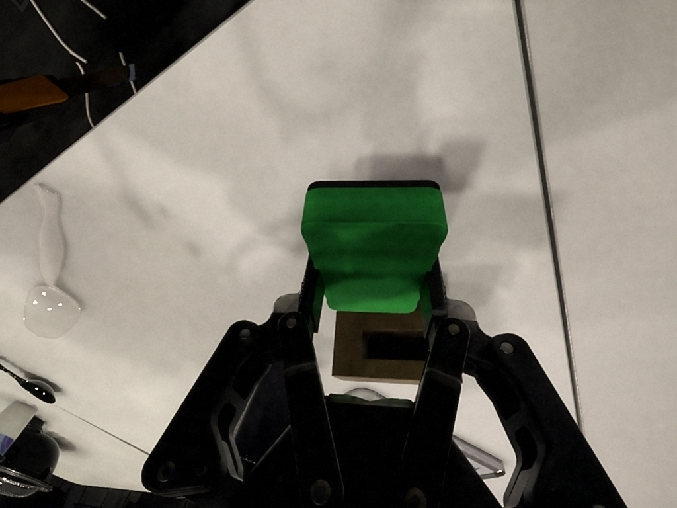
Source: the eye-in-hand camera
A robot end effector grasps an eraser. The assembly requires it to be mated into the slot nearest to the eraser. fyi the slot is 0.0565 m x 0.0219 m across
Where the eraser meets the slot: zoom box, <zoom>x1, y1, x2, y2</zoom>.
<zoom>230, 120, 500, 390</zoom>
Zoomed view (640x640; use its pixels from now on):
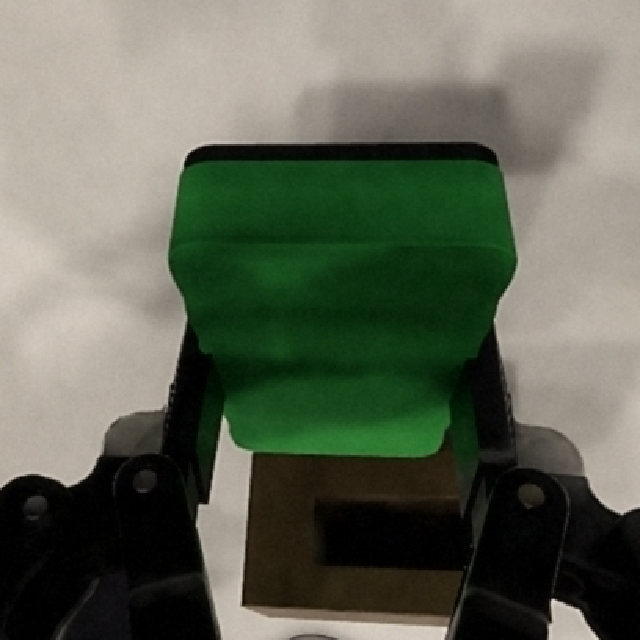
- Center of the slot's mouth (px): (404, 531)
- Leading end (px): (334, 420)
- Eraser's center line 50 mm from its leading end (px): (336, 340)
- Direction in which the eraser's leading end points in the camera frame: [0.09, 0.48, 0.87]
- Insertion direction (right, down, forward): [0.24, 0.45, 0.86]
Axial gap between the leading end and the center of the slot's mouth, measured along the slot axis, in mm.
Unclear when looking along the axis: roughly 19 to 43 mm. A side view would help.
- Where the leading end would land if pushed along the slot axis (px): (350, 454)
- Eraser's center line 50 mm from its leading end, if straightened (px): (301, 347)
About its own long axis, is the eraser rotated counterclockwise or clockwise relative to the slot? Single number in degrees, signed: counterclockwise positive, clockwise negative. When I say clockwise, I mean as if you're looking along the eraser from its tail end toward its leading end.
1
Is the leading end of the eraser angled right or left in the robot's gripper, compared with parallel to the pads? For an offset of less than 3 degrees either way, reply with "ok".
ok
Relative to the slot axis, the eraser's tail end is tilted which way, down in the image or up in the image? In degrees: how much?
Up, 1 degree
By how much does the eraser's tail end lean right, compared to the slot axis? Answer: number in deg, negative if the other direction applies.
9
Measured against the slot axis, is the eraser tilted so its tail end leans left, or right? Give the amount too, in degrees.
Right, 9 degrees
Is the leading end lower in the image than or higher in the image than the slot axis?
Higher
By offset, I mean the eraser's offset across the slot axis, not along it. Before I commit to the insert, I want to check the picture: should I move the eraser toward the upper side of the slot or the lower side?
Move it toward the lower side in the picture.
